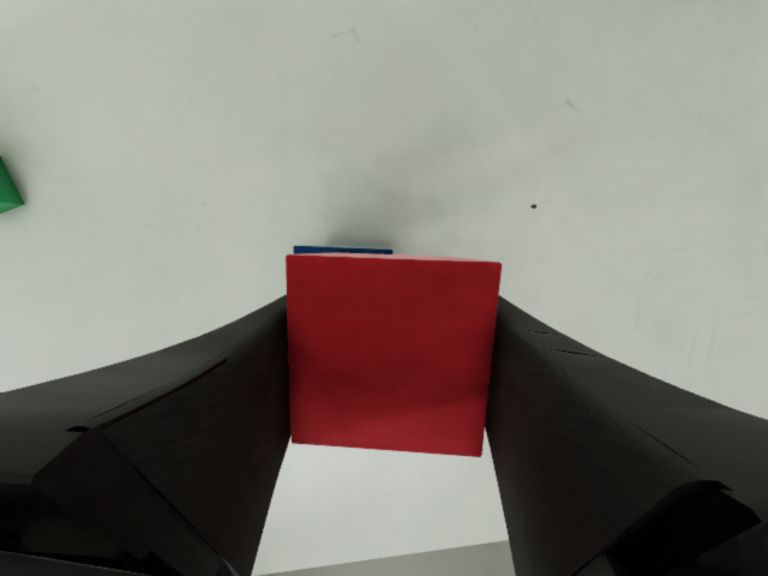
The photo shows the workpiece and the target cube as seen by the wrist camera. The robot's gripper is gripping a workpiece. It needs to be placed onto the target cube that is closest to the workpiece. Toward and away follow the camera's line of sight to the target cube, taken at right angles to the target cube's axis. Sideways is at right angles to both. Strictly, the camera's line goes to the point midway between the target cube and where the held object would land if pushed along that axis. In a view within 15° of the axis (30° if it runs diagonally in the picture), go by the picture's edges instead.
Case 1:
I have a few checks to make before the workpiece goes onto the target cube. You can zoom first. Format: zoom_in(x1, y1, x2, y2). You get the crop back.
zoom_in(210, 30, 580, 400)
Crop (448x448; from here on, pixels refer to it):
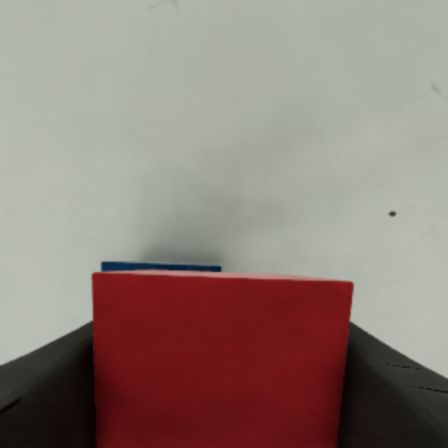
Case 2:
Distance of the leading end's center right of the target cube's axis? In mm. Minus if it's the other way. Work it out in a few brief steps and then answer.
Leading end at (220, 340), target cube at (159, 323)
Gap along the axis ≈ 15.8 mm
Pushed straight on, it lands at (221, 330)
Its miss has a component of 57.0 px right
Scale that way ≈ 2.38 px/mm
Offset = 57.0 / 2.38 = 23.9 mm
Final answer: 23.9
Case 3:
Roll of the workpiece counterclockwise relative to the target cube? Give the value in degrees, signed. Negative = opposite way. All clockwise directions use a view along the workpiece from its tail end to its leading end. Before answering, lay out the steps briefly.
Across its leading end, its midline runs from (152, 337) to (289, 344)
Matched to the target cube, that would run from (152, 337) to (289, 344)
So it's rolled about 0°
Final answer: 0
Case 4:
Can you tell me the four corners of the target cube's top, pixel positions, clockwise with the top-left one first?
(99, 260), (222, 265), (217, 383), (103, 376)
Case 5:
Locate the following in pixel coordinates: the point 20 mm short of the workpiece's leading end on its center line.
(218, 356)
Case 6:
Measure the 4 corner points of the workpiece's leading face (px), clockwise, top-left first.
(152, 269), (294, 274), (284, 408), (152, 401)
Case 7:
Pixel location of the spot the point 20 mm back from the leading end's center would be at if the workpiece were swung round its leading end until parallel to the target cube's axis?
(218, 359)
